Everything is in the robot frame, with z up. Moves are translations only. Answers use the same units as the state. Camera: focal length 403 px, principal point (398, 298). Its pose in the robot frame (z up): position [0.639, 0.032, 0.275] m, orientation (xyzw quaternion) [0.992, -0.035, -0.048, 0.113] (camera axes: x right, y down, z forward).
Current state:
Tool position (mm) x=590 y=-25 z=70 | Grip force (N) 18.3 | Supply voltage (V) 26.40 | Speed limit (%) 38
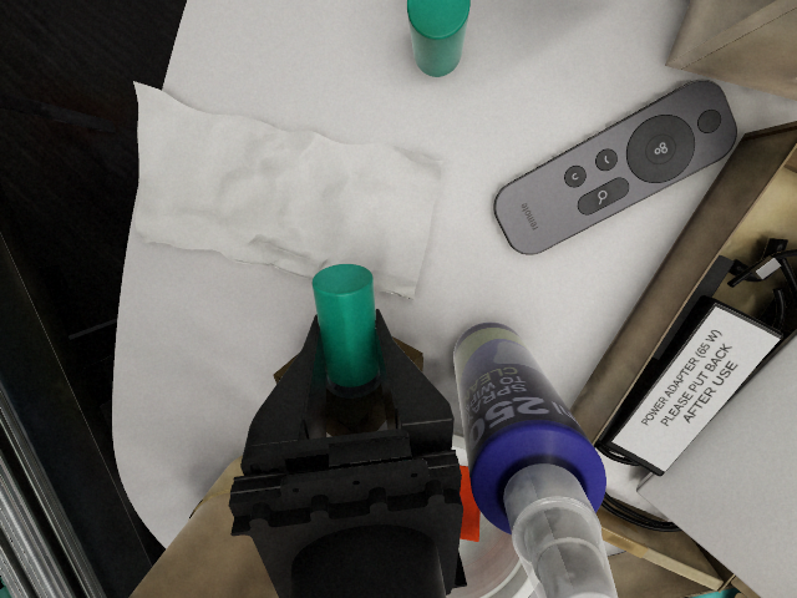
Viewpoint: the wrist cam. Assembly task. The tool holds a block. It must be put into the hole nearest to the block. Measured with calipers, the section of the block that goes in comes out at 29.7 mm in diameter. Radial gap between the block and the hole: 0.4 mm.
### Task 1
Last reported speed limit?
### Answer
38%
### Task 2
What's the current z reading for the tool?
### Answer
70 mm
